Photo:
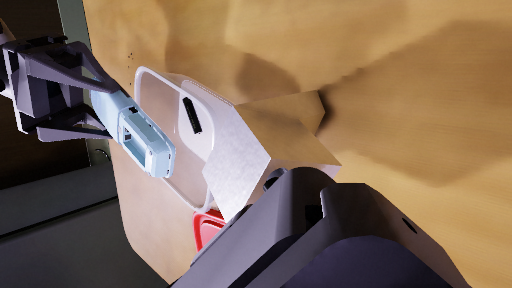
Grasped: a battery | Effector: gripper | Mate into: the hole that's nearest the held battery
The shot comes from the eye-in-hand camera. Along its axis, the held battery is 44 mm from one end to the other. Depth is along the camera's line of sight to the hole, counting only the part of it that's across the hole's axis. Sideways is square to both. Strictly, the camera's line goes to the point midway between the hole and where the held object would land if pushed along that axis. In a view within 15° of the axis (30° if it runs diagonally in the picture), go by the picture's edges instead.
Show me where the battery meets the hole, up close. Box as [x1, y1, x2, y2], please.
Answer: [220, 140, 320, 240]
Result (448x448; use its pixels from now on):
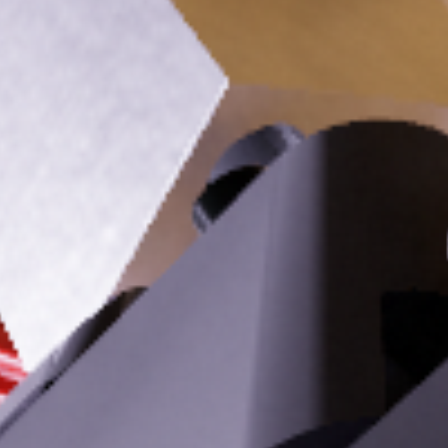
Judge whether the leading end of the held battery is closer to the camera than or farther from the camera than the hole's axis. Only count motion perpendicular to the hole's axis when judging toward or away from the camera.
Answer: Closer
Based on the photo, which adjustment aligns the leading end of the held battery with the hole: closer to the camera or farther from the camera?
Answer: Farther
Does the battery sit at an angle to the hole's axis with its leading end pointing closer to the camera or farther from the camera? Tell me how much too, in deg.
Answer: Closer, 6.7 degrees
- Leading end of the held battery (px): (224, 186)
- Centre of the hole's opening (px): (257, 168)
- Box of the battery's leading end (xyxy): [185, 155, 262, 217]
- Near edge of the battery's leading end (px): (210, 168)
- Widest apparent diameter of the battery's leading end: 89 px
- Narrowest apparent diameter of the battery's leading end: 45 px
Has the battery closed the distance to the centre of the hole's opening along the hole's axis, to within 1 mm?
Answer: No
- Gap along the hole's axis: 0.43 cm
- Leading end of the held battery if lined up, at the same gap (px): (275, 193)
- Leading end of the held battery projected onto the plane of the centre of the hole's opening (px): (206, 161)
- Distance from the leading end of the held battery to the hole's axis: 0.79 cm
